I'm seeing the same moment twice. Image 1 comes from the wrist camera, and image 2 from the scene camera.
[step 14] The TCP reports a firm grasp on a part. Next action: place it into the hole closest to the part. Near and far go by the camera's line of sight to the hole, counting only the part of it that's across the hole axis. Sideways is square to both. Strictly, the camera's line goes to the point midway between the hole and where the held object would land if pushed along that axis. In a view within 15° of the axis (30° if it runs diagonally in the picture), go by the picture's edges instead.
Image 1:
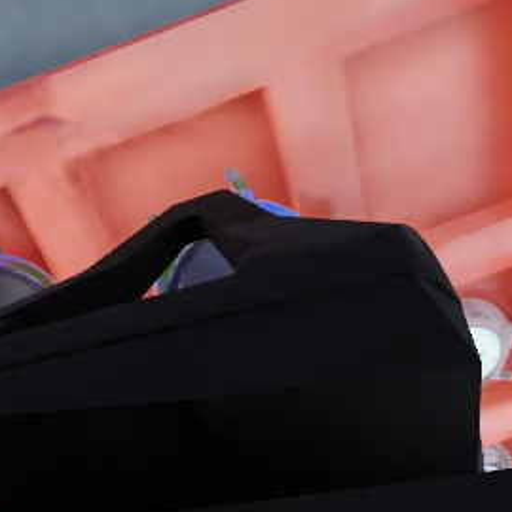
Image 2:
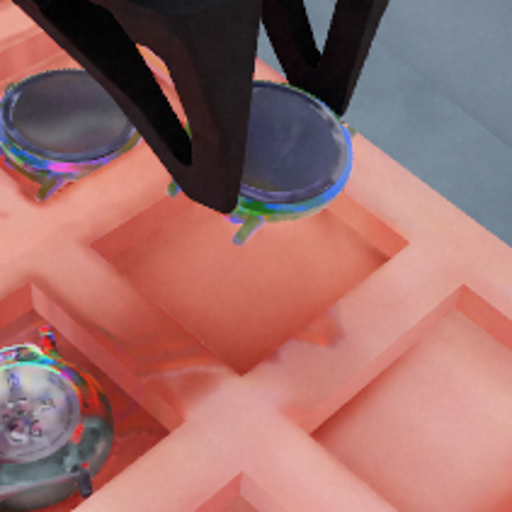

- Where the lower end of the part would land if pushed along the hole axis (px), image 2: (255, 246)
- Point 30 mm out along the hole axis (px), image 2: (262, 169)
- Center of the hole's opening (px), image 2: (254, 244)
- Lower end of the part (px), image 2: (264, 166)
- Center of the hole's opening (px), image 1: (206, 230)
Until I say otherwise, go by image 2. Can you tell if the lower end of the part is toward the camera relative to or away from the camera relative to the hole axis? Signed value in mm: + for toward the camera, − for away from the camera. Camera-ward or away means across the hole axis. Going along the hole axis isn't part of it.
0.8
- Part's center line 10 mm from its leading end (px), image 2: (270, 142)
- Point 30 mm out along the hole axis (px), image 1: (226, 271)
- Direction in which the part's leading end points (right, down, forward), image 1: [-0.24, -0.43, 0.87]
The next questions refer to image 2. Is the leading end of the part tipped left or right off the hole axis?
Left
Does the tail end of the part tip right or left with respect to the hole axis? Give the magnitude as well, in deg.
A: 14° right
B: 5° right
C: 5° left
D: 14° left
B
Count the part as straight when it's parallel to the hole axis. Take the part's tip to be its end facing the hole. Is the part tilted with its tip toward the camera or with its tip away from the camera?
It's tilted 5° with its tip away from the camera.
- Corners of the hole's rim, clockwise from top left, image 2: (86, 245), (266, 132), (412, 243), (241, 378)
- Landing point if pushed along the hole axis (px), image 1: (209, 230)
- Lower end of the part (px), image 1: (231, 275)
